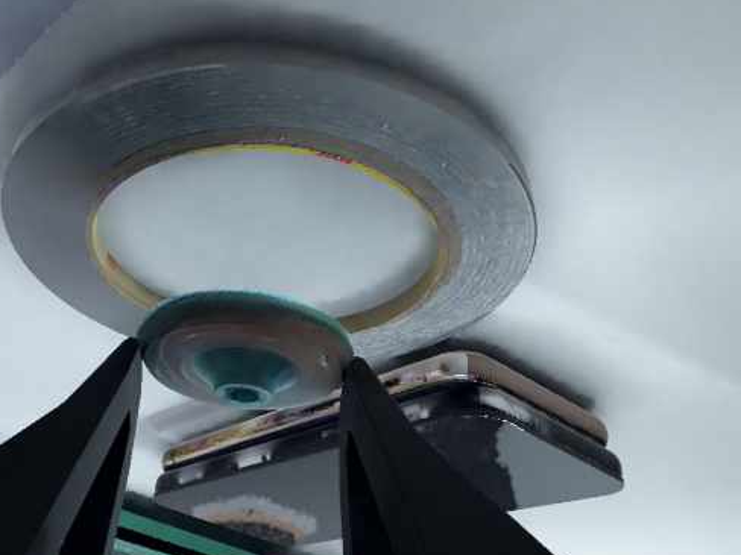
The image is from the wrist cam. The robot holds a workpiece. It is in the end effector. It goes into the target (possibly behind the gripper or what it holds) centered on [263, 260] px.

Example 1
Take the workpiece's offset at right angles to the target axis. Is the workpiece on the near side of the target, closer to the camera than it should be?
Yes
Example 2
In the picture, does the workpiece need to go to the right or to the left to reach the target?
It needs to go to the right.
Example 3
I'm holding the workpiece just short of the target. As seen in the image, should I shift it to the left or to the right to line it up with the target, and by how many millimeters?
To the right, 2.6 mm
